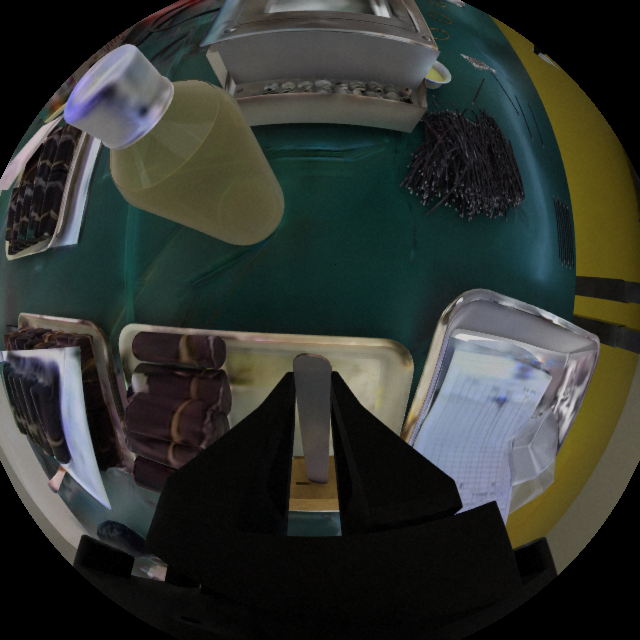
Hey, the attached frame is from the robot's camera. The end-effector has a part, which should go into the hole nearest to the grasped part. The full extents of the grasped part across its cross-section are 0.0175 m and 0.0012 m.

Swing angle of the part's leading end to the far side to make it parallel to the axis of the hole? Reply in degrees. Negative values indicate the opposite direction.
-6
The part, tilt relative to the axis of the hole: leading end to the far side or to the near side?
far side
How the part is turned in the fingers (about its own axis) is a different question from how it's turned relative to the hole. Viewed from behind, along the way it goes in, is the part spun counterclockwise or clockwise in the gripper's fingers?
clockwise
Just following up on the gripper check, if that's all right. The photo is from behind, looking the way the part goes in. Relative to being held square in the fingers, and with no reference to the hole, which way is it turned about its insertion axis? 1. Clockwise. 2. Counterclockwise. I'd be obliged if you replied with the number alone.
1
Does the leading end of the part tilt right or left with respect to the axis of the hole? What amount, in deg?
0°
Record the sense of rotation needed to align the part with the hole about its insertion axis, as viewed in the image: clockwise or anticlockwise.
anticlockwise
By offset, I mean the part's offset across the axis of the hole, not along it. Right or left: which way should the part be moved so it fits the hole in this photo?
left
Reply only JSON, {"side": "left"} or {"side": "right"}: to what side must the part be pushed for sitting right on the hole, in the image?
{"side": "left"}
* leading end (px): (317, 482)
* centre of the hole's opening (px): (306, 483)
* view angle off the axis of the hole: 26°
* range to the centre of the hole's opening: 22.7 cm
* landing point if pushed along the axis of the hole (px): (317, 483)
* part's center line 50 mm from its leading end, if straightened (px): (316, 454)
